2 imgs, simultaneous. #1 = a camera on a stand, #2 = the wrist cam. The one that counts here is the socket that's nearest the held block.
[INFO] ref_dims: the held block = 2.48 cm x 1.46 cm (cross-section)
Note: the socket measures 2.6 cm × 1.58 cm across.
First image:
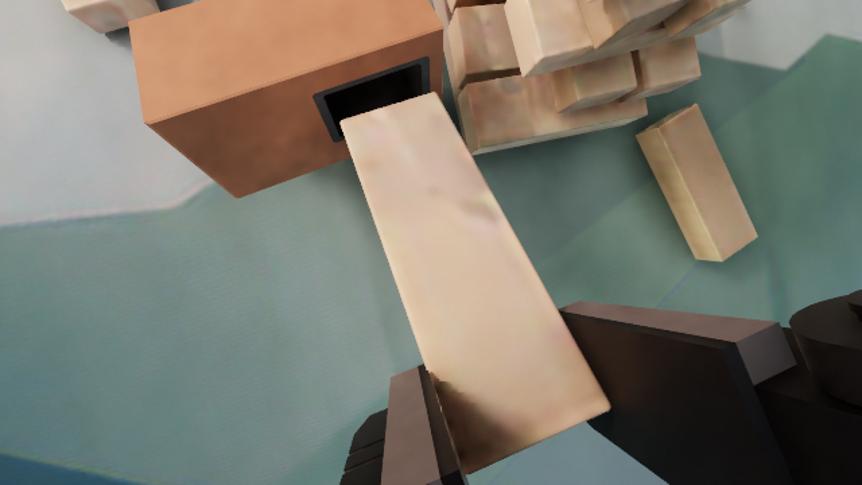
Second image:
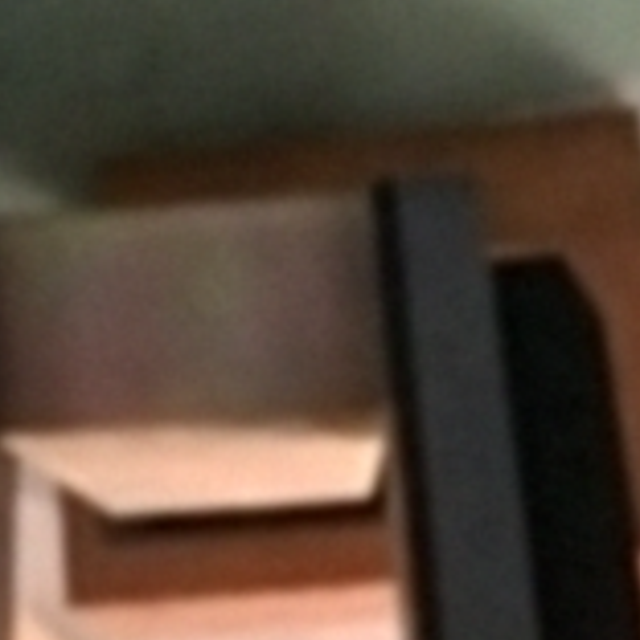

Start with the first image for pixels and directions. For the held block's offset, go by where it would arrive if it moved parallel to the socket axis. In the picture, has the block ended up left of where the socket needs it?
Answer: No

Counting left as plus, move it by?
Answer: 1 mm

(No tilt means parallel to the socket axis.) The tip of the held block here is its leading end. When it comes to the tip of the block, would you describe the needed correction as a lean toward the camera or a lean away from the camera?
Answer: Toward
